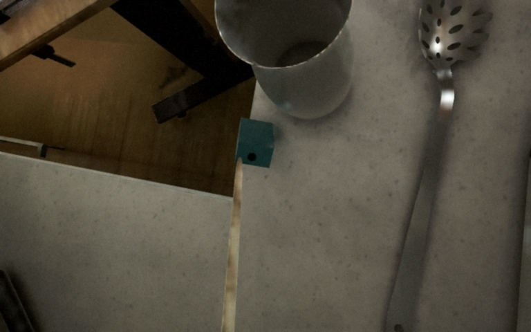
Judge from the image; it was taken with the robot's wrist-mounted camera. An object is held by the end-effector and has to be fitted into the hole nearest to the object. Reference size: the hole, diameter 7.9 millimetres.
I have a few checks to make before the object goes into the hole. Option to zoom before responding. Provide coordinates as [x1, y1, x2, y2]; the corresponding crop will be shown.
[180, 120, 280, 220]
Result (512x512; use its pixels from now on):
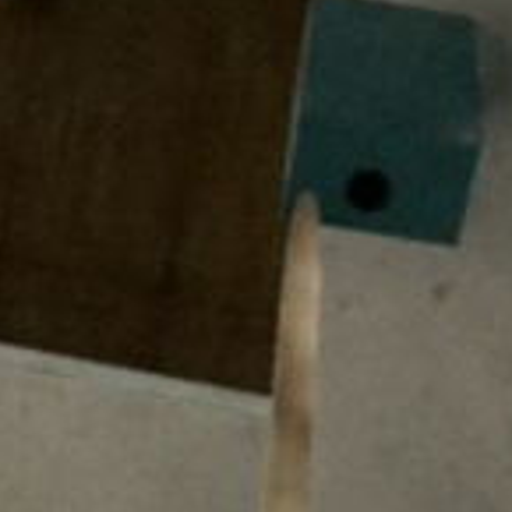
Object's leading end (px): (307, 196)
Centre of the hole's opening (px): (368, 190)
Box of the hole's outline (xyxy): [344, 169, 393, 211]
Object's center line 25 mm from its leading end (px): (301, 284)
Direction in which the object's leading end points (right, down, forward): [-0.02, -0.54, 0.84]
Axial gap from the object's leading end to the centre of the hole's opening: 0.72 cm
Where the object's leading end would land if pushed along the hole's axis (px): (309, 173)
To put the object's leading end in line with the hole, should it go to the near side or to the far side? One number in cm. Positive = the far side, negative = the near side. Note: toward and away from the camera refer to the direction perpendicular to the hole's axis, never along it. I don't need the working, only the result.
0.25
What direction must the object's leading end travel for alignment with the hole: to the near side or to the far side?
Far side
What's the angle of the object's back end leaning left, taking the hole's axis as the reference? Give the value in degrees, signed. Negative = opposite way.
-1
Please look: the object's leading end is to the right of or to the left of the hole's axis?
Left
